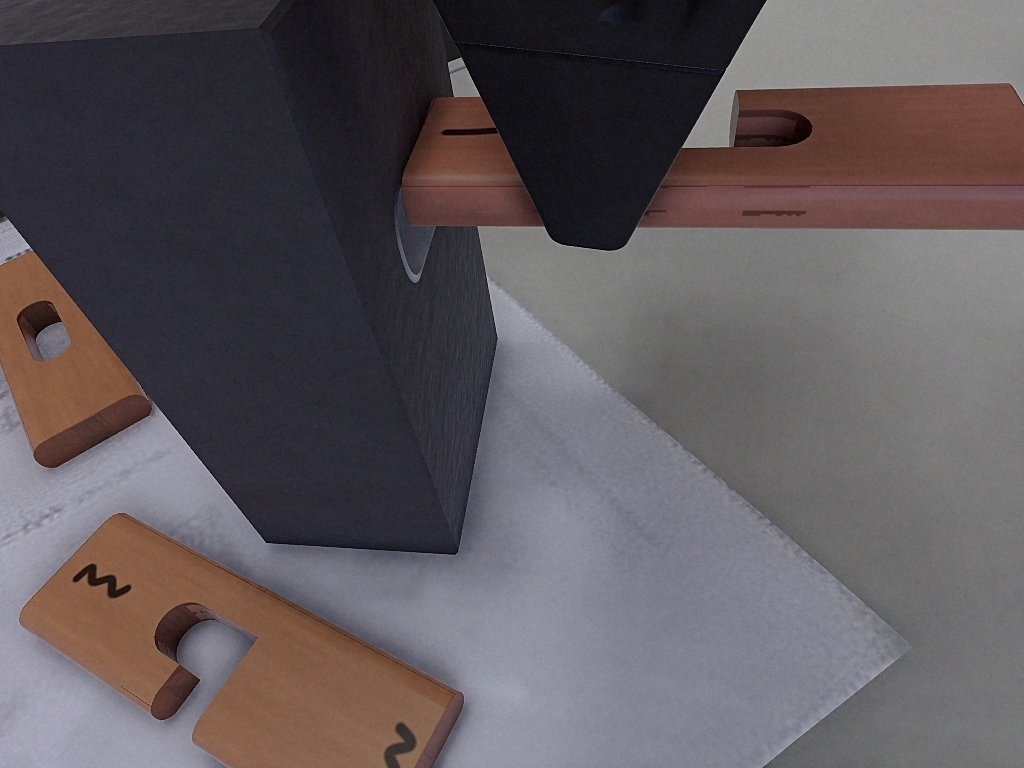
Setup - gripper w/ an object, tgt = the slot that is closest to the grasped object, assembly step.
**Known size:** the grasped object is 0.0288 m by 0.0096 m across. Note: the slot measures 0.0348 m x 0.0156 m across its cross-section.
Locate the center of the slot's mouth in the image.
(426, 187)

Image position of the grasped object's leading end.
(425, 159)

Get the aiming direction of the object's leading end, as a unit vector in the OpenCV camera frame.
[-0.98, -0.05, 0.18]

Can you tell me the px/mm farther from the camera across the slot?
1.6

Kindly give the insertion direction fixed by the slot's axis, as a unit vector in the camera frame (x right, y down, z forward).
[-0.99, -0.02, 0.16]

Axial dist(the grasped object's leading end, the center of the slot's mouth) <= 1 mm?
Yes

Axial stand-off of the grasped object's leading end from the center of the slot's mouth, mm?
1.0 mm

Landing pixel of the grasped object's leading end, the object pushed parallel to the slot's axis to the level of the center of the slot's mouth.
(420, 159)

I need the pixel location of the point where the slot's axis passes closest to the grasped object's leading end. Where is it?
(431, 187)

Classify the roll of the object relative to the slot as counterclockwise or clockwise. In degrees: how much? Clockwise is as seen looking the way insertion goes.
0°

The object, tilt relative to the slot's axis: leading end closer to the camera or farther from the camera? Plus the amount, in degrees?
Farther, 1°

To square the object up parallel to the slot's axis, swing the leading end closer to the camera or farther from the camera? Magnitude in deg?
Closer, 1°

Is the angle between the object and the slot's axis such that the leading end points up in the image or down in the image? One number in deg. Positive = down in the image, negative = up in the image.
-1

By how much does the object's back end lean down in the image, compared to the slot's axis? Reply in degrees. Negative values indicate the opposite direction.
1

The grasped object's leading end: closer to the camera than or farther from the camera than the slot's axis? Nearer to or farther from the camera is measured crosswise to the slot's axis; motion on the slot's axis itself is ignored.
Closer

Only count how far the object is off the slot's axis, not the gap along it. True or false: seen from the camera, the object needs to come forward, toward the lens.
False
